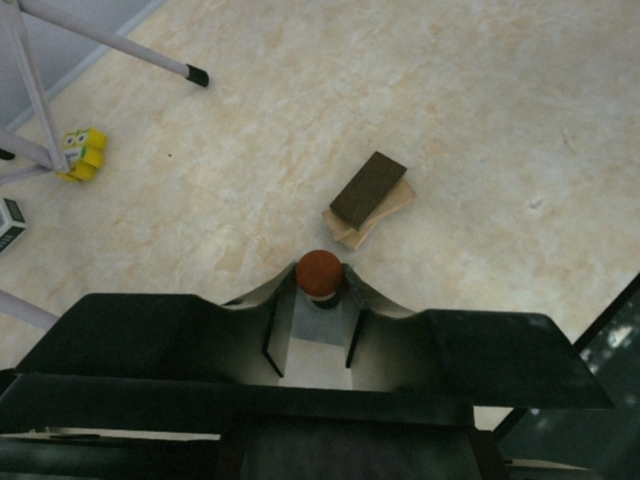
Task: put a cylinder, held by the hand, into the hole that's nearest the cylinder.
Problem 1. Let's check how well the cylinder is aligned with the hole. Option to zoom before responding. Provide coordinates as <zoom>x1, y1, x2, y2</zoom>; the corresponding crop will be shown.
<zoom>270, 220, 370, 320</zoom>
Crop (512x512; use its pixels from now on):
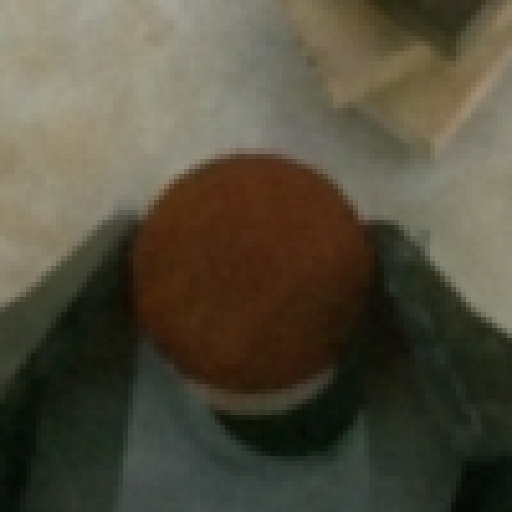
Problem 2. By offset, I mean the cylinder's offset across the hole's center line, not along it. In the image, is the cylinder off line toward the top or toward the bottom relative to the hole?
Toward the top
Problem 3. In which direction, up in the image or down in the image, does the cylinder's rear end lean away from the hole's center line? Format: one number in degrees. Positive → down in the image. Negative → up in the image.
-7
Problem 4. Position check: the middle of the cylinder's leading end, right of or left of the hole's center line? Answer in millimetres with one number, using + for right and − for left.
-1
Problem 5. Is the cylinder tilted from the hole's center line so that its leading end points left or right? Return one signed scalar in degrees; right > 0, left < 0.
-9
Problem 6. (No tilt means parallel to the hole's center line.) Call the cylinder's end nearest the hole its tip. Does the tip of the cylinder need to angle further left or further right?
Further right
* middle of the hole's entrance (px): [270, 360]
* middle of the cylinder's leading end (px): [254, 310]
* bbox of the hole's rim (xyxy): [172, 260, 370, 466]
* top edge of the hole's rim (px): [270, 259]
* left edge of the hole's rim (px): [172, 360]
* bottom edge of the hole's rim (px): [270, 467]
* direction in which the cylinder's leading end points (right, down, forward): [0.01, 0.37, 0.93]
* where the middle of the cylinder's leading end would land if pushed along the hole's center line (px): [264, 313]
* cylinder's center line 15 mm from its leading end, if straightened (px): [234, 304]
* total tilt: 12°
